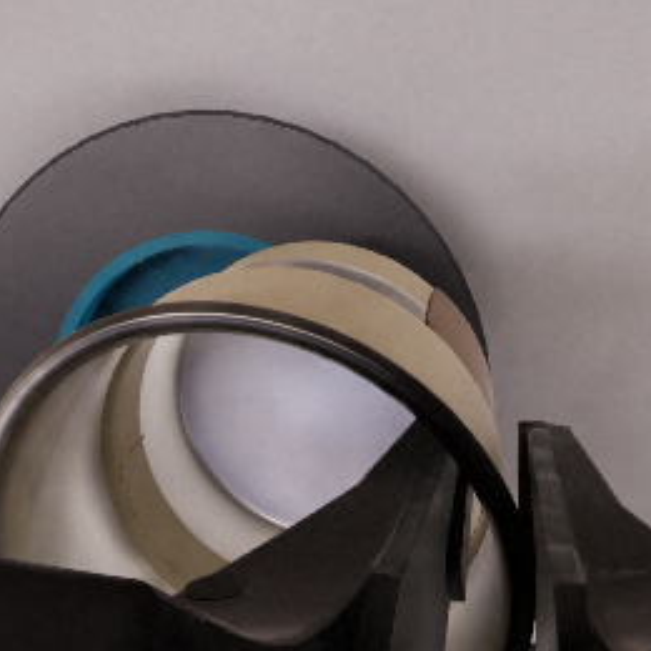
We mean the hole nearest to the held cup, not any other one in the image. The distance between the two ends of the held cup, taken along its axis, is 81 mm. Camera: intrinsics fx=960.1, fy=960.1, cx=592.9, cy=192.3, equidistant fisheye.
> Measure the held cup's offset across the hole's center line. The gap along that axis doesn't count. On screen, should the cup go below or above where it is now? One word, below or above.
below

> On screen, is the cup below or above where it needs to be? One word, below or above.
above

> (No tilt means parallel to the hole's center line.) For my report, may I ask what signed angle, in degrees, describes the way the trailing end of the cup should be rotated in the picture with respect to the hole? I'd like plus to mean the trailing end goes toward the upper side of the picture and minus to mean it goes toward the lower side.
+7°

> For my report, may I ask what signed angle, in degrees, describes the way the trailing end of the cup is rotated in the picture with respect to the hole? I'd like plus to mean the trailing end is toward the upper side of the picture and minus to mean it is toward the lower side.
-7°

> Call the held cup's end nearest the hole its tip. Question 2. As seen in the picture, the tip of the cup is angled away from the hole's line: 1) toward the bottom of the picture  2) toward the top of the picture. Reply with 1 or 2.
2

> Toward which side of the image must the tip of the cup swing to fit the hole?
Left

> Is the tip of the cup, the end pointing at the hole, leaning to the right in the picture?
Yes

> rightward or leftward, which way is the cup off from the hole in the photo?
rightward
